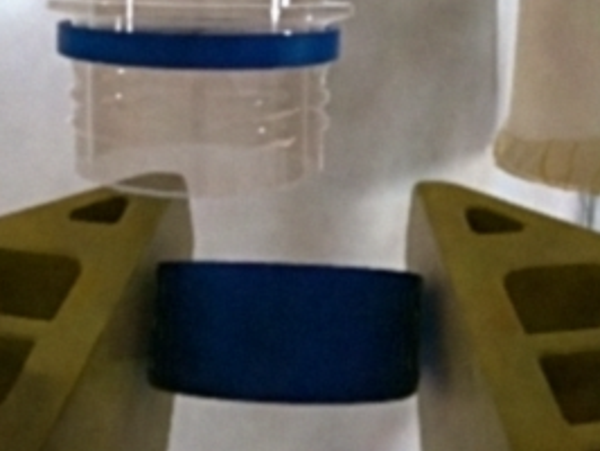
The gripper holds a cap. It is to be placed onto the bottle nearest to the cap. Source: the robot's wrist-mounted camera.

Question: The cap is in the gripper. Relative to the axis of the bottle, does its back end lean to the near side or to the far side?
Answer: near side

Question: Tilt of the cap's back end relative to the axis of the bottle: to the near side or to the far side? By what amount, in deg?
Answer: near side, 25 degrees

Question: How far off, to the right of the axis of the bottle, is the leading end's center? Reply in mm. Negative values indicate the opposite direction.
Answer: 9.0

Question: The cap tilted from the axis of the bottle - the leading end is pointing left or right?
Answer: right

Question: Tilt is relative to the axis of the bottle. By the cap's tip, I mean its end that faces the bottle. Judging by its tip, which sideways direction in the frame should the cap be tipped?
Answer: Left

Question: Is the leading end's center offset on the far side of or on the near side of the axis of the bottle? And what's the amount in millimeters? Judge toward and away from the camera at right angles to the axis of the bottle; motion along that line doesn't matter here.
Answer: near side, 1.2 mm
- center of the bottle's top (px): (197, 167)
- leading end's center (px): (284, 275)
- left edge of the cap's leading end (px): (145, 266)
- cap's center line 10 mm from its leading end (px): (280, 371)
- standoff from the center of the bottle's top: 11.0 mm
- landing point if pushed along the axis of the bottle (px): (287, 173)
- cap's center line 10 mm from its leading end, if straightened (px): (281, 361)
